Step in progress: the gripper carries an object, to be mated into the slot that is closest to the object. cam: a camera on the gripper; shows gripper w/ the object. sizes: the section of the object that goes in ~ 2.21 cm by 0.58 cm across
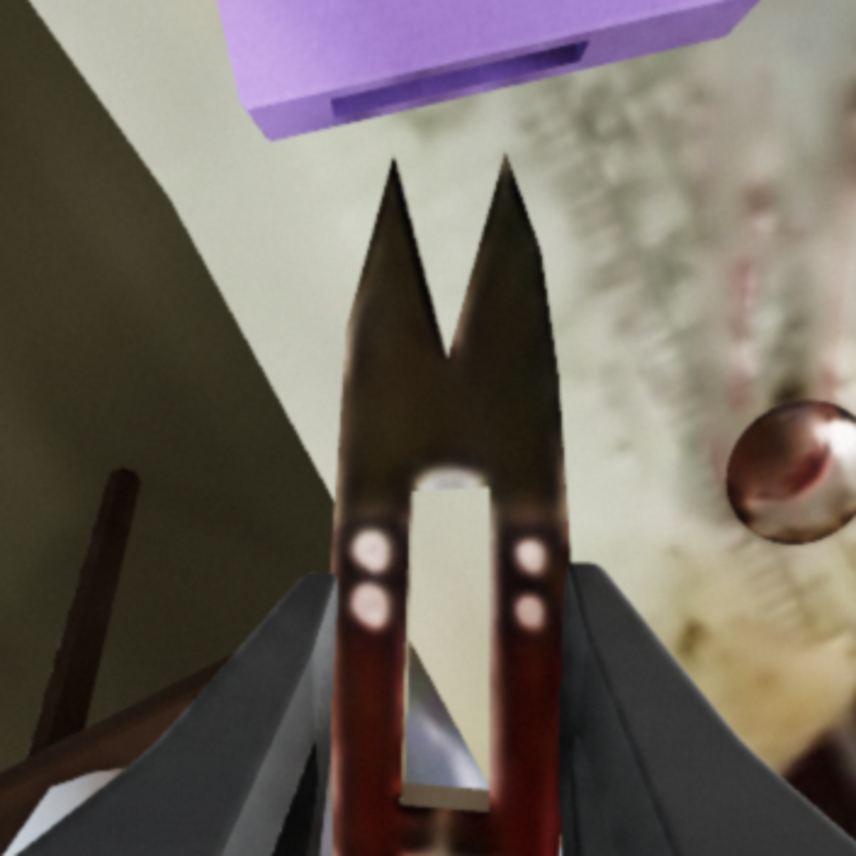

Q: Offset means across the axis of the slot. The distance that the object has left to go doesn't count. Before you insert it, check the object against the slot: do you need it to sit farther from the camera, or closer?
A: Closer

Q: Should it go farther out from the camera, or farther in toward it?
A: Farther in toward the camera, 12 mm.

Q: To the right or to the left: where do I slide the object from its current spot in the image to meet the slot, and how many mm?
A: To the right, 2 mm

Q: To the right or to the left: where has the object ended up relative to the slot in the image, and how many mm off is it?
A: To the left, 2 mm

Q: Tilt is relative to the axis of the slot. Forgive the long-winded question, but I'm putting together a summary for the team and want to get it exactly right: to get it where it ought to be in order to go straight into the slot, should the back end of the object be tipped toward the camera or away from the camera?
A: Away

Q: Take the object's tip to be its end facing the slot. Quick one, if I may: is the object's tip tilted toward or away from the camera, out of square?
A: Away

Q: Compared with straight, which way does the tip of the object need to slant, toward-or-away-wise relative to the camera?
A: Toward the camera

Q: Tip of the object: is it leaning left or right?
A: Right.
